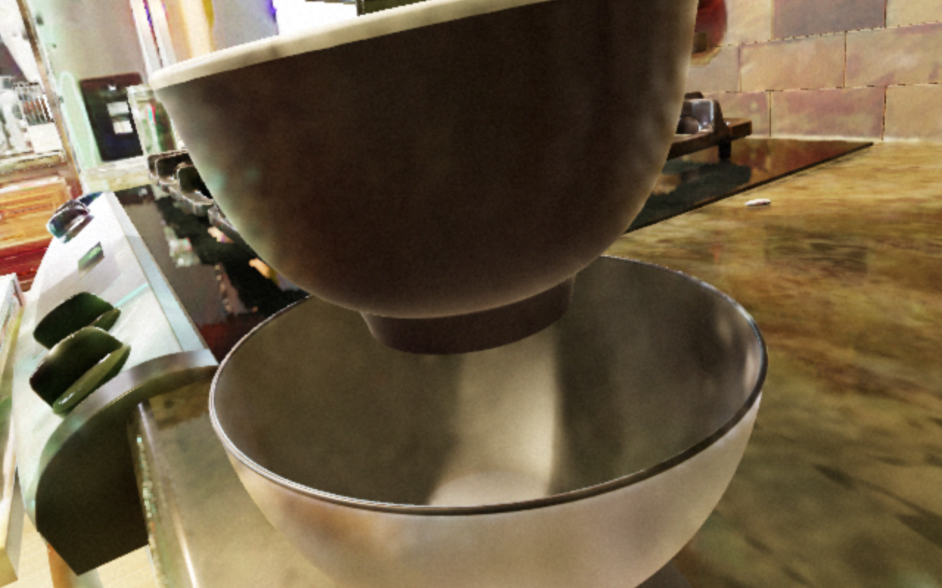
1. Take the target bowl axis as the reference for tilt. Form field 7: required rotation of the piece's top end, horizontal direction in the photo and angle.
Right, 3°

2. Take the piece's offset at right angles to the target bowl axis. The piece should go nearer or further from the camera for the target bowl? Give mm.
Nearer, 9.8 mm.

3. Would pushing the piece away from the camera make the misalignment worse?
Yes

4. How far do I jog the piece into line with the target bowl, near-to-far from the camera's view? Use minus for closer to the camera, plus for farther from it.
-9.8 mm
